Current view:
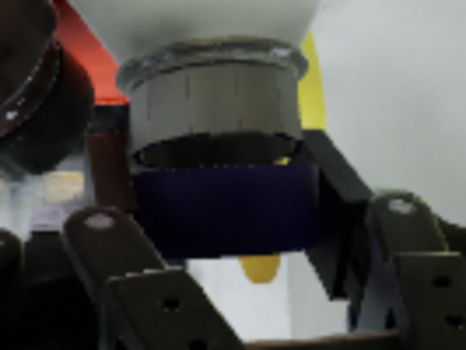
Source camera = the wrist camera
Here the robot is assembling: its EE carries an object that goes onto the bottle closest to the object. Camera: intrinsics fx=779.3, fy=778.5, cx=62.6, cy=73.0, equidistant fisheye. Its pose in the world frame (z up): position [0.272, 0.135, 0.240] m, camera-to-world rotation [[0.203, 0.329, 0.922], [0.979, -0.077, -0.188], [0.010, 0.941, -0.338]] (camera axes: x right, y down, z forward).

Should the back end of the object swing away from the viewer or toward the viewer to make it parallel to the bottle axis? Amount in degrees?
toward, 9 degrees

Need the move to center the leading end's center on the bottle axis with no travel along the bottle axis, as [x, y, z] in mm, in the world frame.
[-0.4, 0.3, 0.0]

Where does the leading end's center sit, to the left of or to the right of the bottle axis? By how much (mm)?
left, 0.3 mm

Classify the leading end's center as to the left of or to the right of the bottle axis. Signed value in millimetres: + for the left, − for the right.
0.3

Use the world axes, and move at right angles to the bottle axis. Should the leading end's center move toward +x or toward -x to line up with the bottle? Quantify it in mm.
Unclear from this view: somewhere between 11.0 mm -x and 2.0 mm +x. A closer look or another angle would help.

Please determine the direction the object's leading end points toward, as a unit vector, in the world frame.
[-0.16, 0.03, -0.99]

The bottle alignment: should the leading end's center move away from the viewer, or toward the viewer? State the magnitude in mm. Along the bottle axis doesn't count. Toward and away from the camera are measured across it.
Can't tell exactly from this view: somewhere between 5.0 mm toward and 8.0 mm away. A closer look or another angle would help.
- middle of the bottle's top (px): [217, 154]
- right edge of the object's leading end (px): [317, 164]
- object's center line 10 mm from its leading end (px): [218, 218]
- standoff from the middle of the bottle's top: 3.1 mm
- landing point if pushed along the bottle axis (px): [216, 154]
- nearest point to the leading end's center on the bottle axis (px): [218, 169]
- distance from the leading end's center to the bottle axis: 0.5 mm
